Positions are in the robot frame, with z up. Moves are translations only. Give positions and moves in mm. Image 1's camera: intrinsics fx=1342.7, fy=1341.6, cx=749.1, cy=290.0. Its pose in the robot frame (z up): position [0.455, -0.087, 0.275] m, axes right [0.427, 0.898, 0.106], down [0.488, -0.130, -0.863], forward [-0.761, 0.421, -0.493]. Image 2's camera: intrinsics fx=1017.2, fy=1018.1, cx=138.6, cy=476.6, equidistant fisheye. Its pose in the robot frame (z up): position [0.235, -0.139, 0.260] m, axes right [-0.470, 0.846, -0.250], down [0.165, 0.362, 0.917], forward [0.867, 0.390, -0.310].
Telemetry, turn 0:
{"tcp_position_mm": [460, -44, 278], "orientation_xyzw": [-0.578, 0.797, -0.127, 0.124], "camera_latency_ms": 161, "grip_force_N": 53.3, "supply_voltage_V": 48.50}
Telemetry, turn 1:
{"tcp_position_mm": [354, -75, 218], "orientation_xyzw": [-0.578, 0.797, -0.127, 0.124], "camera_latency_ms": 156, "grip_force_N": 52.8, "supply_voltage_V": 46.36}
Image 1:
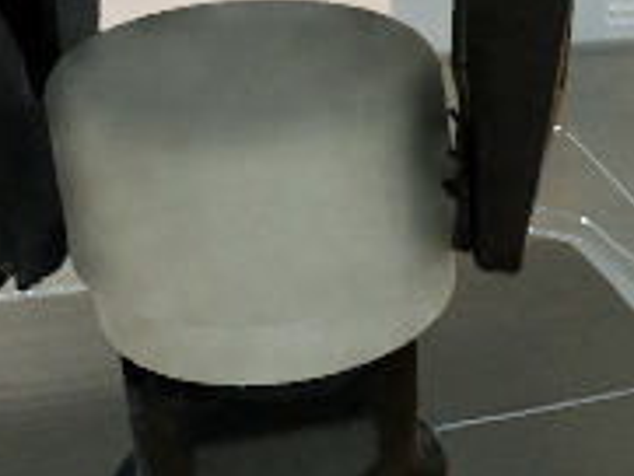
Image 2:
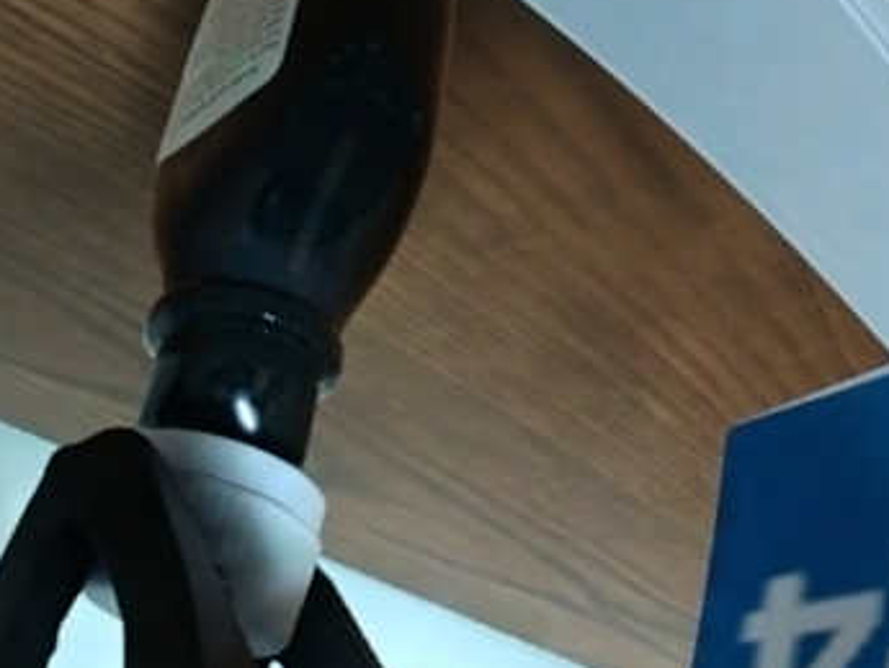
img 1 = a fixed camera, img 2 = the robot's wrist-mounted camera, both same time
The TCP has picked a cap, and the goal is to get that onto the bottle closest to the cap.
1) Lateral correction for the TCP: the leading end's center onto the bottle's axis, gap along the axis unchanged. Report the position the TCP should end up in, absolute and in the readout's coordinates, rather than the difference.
[355, -76, 218]

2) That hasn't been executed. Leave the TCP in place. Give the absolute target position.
[354, -75, 218]
